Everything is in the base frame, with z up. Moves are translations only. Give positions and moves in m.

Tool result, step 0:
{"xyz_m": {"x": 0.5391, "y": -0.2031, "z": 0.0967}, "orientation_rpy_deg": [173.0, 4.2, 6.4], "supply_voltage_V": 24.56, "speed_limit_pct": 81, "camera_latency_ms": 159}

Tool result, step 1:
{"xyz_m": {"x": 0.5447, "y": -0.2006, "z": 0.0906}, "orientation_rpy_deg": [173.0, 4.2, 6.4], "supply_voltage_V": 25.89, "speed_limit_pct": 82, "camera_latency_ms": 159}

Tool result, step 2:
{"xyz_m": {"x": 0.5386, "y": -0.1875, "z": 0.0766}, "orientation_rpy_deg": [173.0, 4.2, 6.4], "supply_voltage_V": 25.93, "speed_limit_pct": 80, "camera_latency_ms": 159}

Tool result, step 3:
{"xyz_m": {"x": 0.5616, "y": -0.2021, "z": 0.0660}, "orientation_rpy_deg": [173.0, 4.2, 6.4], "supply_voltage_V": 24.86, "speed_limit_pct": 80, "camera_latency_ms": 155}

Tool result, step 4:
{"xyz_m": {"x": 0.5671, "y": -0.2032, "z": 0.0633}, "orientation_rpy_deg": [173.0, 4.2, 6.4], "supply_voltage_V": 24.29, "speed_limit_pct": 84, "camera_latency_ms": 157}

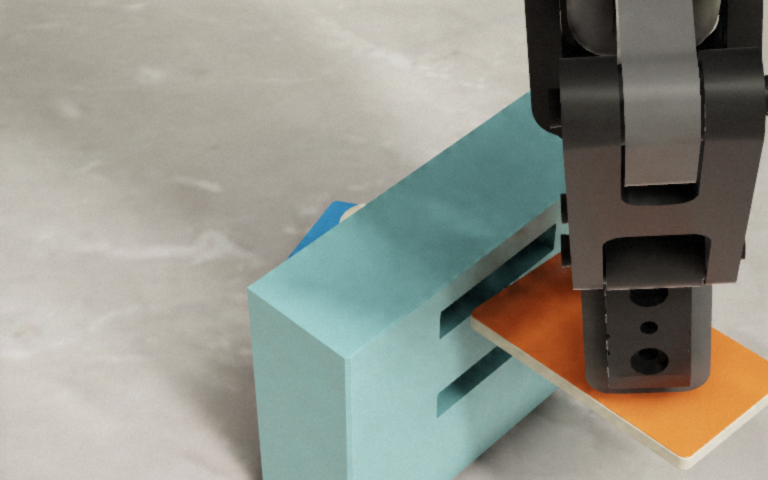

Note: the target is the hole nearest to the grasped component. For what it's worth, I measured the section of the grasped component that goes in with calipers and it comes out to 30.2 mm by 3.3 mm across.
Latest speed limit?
84%

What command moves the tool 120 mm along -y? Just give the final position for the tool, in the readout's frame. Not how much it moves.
{"x": 0.5671, "y": -0.3232, "z": 0.0633}
